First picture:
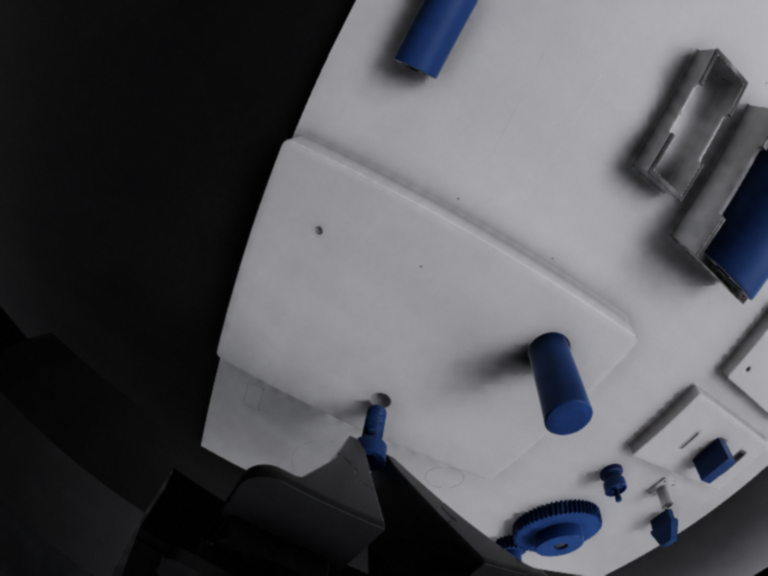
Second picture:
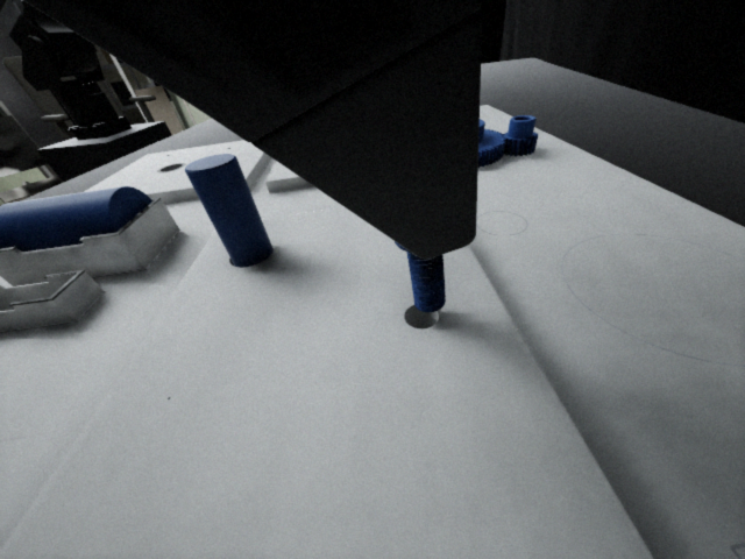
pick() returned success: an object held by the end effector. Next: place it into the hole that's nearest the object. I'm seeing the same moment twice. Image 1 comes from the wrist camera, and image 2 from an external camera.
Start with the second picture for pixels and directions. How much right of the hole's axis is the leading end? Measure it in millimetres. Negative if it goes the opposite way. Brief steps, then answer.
Leading end at [429, 301], hole at [421, 315]
Gap along the axis ≈ 4.4 mm
Pushed straight in, it lands at [429, 313]
Its miss has a component of 8.4 px right
Scale that way ≈ 3.68 px/mm
Offset = 8.4 / 3.68 = 2.3 mm
Final answer: 2.3
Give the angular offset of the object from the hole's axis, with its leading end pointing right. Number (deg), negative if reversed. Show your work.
Leading end at [429, 301]
10 mm back along its center line: [427, 272]
If it were straight, that would be at [430, 272]
The difference has a component of 3.1 px left
At about 4.15 px/mm, that's 3.1 / 4.15 = 0.7 mm
Its rear end leans asin(0.7 / 10) = 4° that way, so its leading end points right
Final answer: 4
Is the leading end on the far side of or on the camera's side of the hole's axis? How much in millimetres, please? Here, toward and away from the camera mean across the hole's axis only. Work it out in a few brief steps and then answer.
The second picture: leading end at [429, 301], hole at [421, 315]
The first picture: leading end at [377, 411], hole at [380, 400]
Let g be the gap along the axis, d the offset away from the second picture's camera, and s the offset to the right in the second picture
s ≈ 2.3 mm
In the second picture it looks 3.7 mm out along the axis: 0.68 g + 0.74 d - 0.02 s = 3.7
In the first picture it looks -0.2 mm across the axis (right is positive): 0.88 d - 0.47 s = -0.2
Solving: g = 4.4 mm, d = 1.0 mm
Final answer: Far side, 1.0 mm
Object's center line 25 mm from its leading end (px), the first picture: [368, 455]
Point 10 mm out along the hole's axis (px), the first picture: [376, 417]
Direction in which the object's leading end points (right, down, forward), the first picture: [0.11, -0.41, 0.90]
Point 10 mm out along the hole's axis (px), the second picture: [420, 288]
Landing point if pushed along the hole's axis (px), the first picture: [378, 404]
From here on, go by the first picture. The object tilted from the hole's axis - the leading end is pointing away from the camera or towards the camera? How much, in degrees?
Away, 4 deg
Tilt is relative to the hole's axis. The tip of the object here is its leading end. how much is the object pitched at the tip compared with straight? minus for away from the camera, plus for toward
-4°
